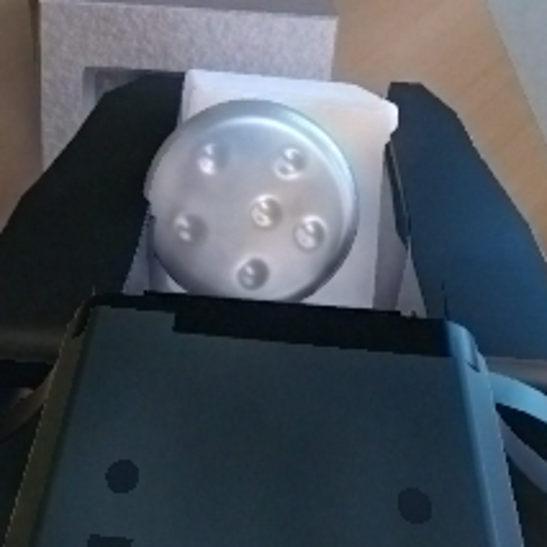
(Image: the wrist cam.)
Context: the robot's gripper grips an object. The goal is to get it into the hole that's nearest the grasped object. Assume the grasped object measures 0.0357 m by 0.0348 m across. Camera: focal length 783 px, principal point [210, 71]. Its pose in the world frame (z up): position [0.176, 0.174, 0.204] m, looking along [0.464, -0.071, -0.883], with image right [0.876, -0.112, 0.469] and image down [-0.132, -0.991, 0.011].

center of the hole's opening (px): [166, 152]
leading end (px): [261, 161]
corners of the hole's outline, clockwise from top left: [79, 65], [260, 76], [248, 235], [79, 223]
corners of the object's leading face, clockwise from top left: [182, 68], [356, 84], [341, 255], [166, 238]
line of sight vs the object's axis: 7°
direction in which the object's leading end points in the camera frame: [0.03, 0.00, 1.00]
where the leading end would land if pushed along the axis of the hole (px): [261, 146]
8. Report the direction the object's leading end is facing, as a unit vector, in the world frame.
[0.49, -0.08, -0.87]
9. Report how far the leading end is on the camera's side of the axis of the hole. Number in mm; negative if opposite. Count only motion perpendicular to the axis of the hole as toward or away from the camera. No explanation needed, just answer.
4.0
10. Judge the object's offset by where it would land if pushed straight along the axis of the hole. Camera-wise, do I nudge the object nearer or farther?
farther
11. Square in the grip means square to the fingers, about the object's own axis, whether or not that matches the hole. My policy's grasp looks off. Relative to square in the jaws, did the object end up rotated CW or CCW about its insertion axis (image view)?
CW
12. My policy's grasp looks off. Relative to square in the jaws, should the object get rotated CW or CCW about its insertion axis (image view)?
CCW
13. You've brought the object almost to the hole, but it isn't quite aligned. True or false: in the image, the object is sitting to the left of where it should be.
False
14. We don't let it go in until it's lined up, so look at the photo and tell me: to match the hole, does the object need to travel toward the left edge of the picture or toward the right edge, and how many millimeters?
Toward the left edge, 19.9 mm
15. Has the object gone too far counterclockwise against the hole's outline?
No
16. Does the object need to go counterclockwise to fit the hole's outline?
Yes
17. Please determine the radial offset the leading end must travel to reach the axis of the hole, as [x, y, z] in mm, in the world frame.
[-17.2, 0.7, -10.8]
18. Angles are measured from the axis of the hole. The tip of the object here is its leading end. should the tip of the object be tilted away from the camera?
no
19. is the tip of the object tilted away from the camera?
yes
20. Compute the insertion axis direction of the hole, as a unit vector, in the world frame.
[0.53, 0.23, -0.82]
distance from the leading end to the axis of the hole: 20.3 mm
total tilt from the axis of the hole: 18°
